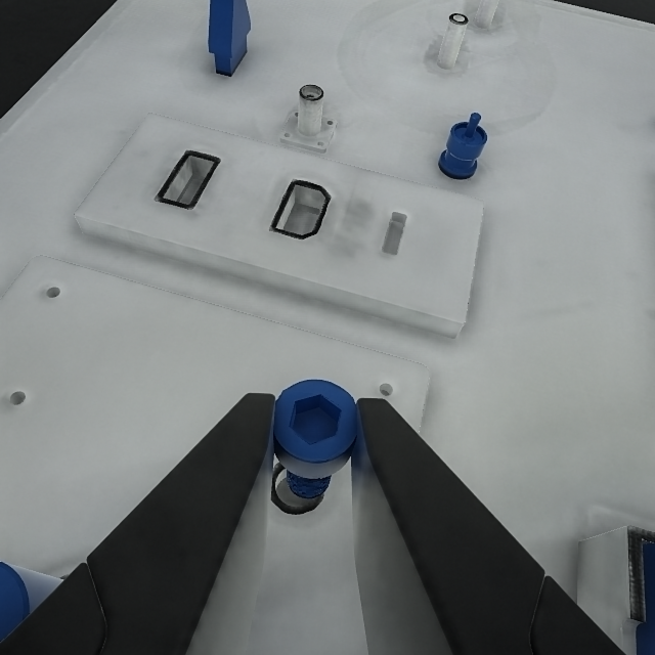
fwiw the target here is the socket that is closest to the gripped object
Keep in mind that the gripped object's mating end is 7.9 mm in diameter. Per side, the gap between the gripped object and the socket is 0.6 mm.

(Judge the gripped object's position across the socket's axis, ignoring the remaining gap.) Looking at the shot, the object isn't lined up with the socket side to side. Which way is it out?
Right
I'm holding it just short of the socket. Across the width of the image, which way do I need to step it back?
To the left.
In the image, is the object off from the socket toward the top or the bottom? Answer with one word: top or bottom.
bottom
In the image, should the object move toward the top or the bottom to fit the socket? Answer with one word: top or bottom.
top
